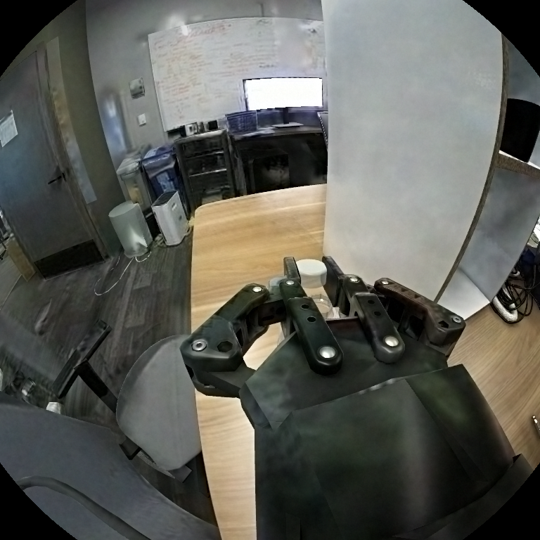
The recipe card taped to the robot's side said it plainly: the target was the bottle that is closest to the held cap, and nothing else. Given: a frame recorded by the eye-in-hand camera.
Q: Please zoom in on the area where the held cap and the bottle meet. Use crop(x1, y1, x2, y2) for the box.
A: crop(270, 250, 370, 350)
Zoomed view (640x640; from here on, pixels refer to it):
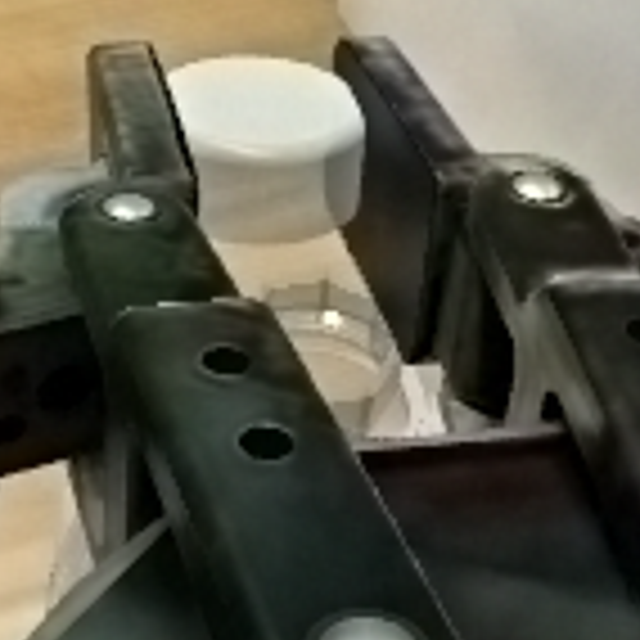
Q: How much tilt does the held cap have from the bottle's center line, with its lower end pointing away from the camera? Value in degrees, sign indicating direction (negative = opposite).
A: -15
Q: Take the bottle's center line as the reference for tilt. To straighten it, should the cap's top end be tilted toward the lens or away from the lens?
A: Toward the lens, 15 degrees.
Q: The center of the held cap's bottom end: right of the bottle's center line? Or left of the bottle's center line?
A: Left
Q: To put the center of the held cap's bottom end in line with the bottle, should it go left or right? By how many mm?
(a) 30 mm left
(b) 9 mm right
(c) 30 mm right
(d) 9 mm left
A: b
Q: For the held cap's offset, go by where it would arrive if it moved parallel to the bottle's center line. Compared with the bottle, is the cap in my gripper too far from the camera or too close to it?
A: It's too far from the camera.
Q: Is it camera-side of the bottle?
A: No.
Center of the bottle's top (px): [317, 336]
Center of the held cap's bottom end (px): [251, 187]
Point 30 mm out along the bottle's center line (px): [341, 139]
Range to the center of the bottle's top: 16.5 cm
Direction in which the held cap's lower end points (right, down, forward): [0.03, 0.89, 0.45]
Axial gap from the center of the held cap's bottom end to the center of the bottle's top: 9 mm
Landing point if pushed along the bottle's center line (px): [248, 241]
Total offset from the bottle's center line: 16 mm
